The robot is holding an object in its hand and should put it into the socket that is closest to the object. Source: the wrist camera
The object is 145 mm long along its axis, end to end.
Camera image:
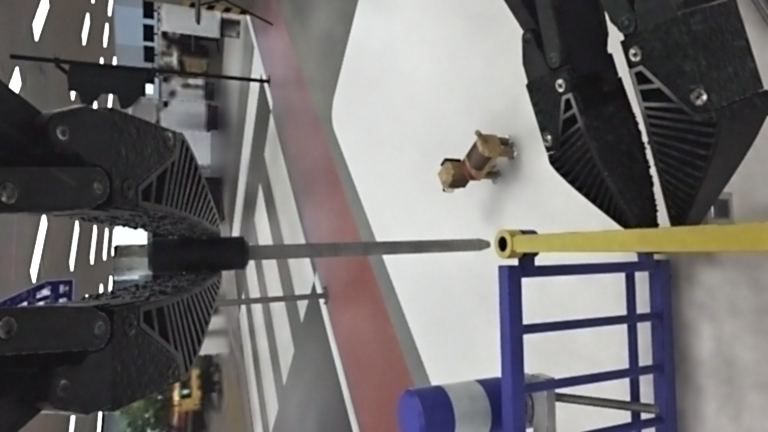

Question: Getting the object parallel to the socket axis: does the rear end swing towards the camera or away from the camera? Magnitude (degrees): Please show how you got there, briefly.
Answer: Leading end at (488,244)
50 mm back along its center line: (390,247)
If it were straight, that would be at (390,246)
The difference has a component of 0.6 px away from the camera
At about 0.95 px/mm, that's 0.6 / 0.95 = 0.6 mm
Its rear end leans asin(0.6 / 50) = 1° that way, so its leading end points towards the camera
Answer: Towards, 1 degree

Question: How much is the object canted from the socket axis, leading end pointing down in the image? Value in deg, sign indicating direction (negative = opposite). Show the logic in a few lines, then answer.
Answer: Leading end at (488,244)
50 mm back along its center line: (390,247)
If it were straight, that would be at (390,246)
The difference has a component of 1.4 px down in the image
At about 2.34 px/mm, that's 1.4 / 2.34 = 0.6 mm
Its rear end leans asin(0.6 / 50) = 1° that way, so its leading end points up in the image
Answer: -1

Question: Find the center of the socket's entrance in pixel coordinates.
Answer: (502,244)

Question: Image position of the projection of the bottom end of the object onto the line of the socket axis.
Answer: (486,244)

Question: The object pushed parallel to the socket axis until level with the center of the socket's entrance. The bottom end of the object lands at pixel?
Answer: (504,244)
